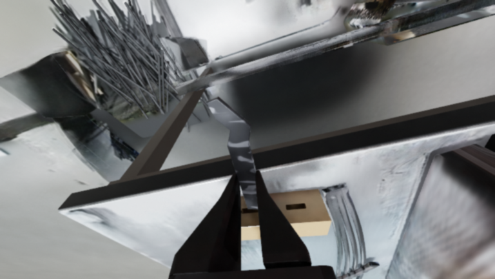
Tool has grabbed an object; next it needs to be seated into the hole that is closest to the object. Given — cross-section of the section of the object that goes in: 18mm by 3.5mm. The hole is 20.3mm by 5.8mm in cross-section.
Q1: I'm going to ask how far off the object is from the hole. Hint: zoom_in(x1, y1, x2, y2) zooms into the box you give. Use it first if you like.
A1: zoom_in(200, 130, 300, 230)
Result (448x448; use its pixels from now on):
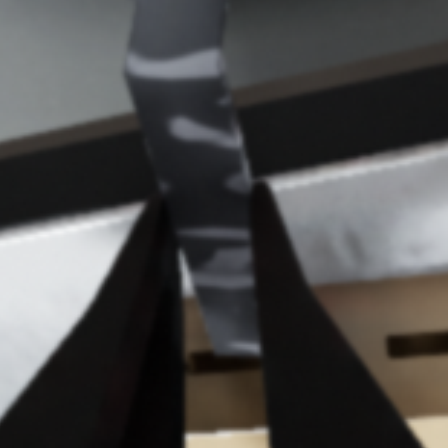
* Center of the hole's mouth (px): (227, 360)
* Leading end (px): (251, 350)
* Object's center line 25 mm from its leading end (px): (235, 291)
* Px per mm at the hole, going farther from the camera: 3.9
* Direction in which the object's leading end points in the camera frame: [0.18, 0.78, 0.60]
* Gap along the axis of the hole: 0.8 mm
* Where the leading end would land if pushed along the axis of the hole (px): (252, 352)

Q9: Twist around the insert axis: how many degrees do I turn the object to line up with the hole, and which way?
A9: 8°, counterclockwise

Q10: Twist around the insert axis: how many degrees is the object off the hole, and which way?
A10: 8°, clockwise

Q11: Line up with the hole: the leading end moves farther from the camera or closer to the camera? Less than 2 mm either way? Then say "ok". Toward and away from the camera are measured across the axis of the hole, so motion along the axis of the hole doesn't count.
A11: ok

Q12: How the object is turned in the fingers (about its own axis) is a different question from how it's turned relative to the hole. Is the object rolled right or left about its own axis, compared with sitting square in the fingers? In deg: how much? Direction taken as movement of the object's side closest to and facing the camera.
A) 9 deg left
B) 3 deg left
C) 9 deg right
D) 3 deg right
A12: A
